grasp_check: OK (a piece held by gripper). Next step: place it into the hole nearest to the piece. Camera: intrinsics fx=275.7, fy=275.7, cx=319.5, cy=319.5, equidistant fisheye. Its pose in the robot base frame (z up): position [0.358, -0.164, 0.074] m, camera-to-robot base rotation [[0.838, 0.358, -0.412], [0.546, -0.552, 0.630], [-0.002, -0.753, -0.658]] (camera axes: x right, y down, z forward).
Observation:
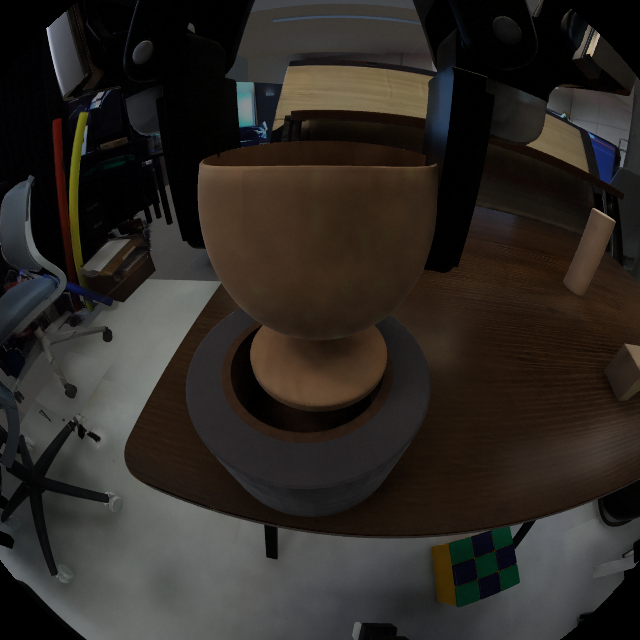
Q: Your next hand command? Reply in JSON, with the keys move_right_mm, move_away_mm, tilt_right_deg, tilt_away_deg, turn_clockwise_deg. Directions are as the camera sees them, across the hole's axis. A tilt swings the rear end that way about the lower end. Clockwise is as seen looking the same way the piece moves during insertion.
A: {"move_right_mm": -3.7, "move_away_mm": -2.2, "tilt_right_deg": 0, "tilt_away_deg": 0, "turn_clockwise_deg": 0}
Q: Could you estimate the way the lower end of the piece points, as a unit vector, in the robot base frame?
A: [-0.01, 0.00, -1.00]
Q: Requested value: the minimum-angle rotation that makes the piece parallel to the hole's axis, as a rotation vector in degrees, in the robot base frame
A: [0, 0, 0]
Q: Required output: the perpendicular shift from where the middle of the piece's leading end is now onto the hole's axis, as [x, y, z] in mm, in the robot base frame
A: [-1.8, -4.0, 0.0]
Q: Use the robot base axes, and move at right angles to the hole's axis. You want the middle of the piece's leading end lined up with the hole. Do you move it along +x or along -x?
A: -x
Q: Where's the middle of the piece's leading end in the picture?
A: (318, 354)
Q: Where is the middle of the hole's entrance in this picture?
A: (306, 362)
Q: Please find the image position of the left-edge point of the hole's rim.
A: (231, 363)
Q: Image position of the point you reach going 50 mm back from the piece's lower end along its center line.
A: (319, 185)
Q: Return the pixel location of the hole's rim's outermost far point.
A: (306, 312)
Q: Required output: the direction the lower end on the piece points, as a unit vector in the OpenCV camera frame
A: [0.00, 0.75, 0.66]
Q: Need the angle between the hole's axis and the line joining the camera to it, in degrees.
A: 40 degrees
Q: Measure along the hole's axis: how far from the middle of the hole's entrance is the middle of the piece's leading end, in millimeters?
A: 0.9 mm
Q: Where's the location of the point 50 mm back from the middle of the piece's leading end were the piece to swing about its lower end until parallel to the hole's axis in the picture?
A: (317, 185)
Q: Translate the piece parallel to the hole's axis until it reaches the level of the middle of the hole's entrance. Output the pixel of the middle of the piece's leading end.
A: (318, 356)
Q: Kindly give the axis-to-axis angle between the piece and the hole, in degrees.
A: 0 degrees
